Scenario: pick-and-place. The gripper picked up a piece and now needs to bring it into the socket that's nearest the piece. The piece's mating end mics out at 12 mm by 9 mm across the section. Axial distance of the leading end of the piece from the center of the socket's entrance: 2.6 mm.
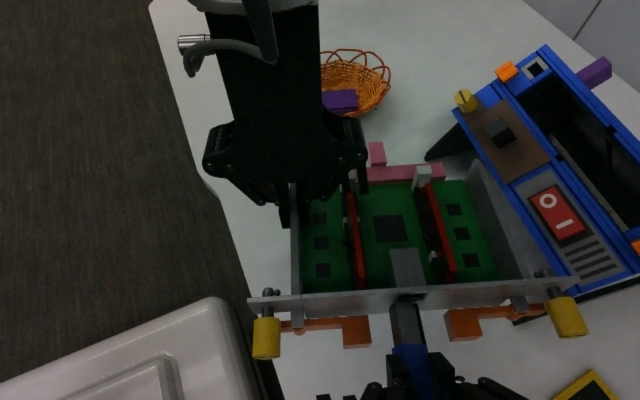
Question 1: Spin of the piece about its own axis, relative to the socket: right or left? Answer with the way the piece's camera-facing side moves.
Right

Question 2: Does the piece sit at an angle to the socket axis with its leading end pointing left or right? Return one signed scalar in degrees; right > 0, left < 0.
+1

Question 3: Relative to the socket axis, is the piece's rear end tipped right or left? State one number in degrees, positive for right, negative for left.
-1

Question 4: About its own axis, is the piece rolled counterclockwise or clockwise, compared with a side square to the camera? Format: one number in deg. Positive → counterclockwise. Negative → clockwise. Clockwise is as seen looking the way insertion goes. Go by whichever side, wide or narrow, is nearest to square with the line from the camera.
-33

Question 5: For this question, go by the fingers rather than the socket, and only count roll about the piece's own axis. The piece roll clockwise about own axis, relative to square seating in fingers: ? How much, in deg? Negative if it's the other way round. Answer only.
+21

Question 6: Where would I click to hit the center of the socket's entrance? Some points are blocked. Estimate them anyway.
[411, 297]

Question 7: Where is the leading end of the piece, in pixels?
[400, 303]

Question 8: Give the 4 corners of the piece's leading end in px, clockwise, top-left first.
[388, 305], [395, 300], [412, 301], [405, 306]

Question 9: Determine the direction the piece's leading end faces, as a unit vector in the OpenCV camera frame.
[-0.04, -0.82, 0.58]

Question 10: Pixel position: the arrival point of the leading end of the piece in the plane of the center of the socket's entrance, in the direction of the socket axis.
[399, 299]
